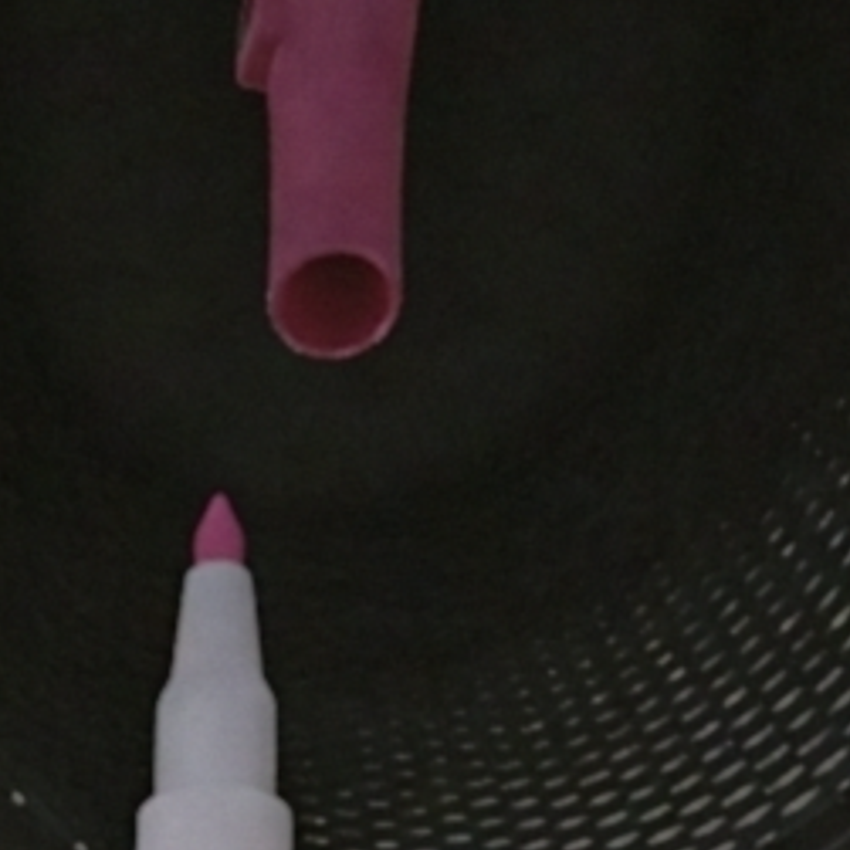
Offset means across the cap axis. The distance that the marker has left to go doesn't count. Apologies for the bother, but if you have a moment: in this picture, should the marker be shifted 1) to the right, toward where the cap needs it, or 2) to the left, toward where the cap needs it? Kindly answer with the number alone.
1
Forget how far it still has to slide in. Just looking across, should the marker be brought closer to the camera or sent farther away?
farther away
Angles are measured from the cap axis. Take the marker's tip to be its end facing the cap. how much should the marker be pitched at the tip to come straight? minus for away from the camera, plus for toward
-11°
